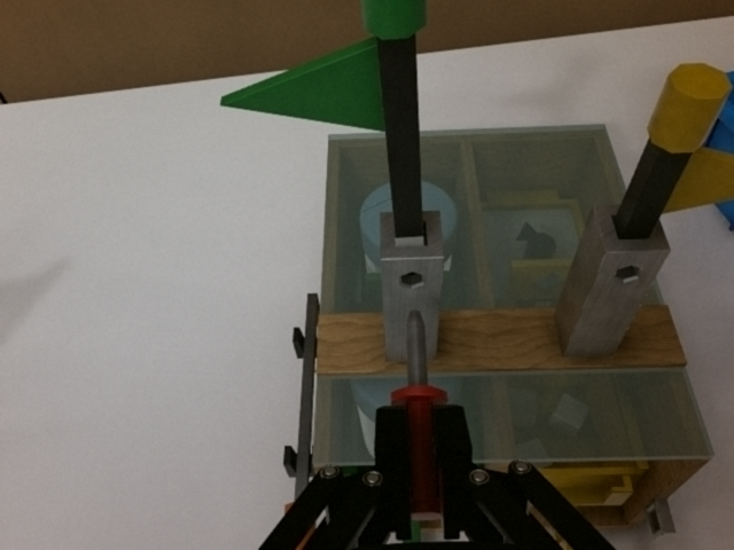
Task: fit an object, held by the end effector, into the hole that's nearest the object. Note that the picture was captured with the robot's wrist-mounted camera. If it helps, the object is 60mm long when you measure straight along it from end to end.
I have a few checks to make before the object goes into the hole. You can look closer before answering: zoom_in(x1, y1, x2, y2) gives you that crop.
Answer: zoom_in(310, 230, 500, 420)
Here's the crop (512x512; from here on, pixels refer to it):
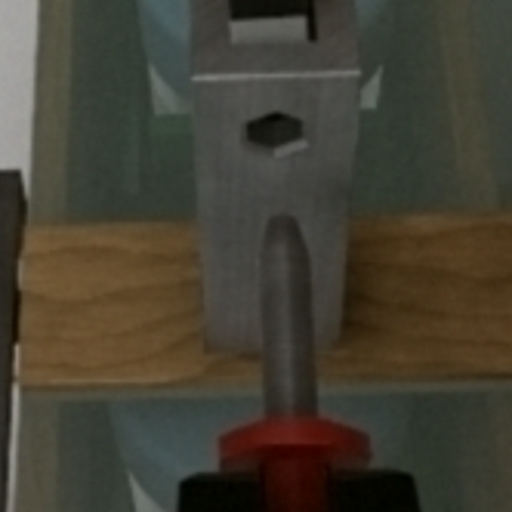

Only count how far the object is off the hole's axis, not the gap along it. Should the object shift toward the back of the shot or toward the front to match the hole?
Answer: Toward the back

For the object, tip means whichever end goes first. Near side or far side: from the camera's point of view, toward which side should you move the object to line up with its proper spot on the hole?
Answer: Far side

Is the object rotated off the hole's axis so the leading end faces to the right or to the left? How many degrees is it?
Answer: 0°

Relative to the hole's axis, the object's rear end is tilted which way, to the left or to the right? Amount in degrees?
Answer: 0°

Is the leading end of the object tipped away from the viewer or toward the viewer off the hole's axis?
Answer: Toward

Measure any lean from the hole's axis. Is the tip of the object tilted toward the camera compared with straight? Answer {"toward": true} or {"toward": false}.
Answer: {"toward": true}
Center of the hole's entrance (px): [275, 134]
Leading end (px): [281, 219]
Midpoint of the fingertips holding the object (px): [293, 490]
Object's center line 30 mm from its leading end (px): [293, 471]
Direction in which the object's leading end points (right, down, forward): [0.00, -0.86, 0.51]
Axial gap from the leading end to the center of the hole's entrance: 15.5 mm
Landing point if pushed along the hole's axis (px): [276, 110]
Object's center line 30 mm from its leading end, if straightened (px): [295, 461]
